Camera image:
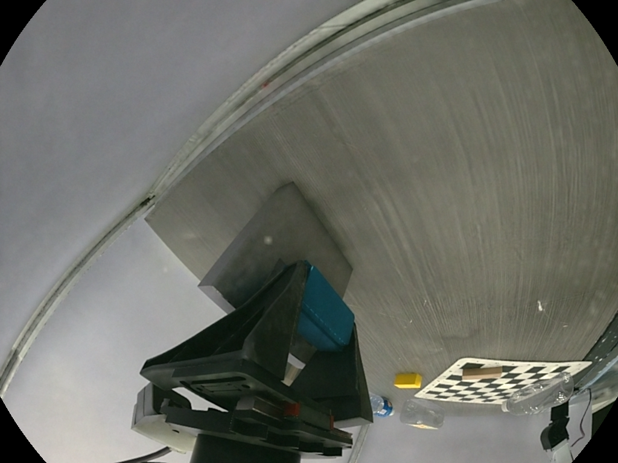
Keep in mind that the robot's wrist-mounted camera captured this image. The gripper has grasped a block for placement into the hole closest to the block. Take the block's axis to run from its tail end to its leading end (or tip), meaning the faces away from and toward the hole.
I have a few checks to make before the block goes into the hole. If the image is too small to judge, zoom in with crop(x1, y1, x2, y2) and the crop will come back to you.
crop(210, 230, 370, 390)
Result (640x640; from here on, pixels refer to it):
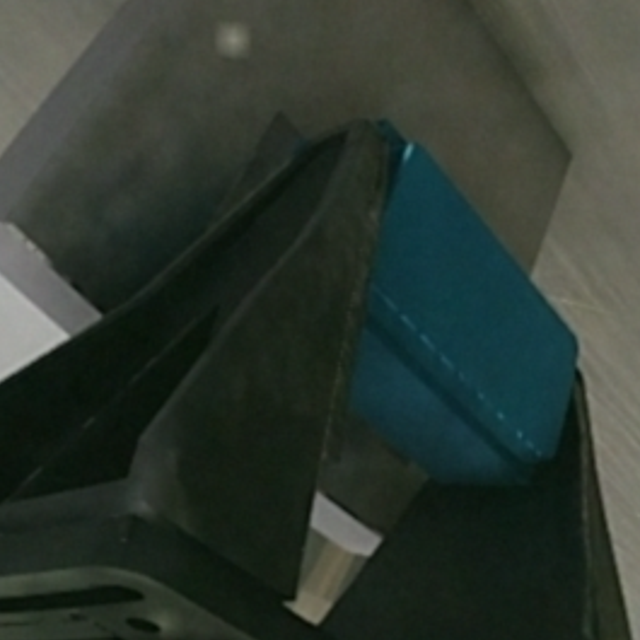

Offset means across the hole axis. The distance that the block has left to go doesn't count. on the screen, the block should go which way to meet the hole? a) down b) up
b

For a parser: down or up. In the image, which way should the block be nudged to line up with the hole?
up

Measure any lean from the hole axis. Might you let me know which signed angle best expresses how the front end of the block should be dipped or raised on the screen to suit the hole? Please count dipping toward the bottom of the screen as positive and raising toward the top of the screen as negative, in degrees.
-5°

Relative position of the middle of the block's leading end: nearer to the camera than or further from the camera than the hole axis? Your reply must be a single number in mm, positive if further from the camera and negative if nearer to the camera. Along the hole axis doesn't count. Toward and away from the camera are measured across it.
-3.3

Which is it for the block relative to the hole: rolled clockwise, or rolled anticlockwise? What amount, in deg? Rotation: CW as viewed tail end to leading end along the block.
0°

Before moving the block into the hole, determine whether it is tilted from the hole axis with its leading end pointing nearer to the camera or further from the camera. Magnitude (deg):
nearer, 2°

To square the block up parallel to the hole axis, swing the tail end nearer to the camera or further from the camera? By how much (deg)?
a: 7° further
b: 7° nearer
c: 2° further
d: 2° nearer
d

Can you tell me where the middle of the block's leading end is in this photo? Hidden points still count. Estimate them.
x=374, y=326

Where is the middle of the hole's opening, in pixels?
x=345, y=301

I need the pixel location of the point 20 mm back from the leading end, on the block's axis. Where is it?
x=468, y=316

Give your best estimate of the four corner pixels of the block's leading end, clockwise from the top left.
x=298, y=139, x=486, y=349, x=443, y=487, x=221, y=290

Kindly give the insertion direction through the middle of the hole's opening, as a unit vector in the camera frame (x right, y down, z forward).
[-0.76, 0.20, 0.62]

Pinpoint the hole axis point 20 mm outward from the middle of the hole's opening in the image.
x=431, y=300

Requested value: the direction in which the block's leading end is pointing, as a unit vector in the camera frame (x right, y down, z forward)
[-0.78, 0.28, 0.56]

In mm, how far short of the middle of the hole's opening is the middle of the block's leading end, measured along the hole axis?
9.9 mm

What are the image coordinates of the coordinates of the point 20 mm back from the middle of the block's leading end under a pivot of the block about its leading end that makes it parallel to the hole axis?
x=466, y=326

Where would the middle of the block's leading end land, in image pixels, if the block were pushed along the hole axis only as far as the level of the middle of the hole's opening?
x=333, y=325
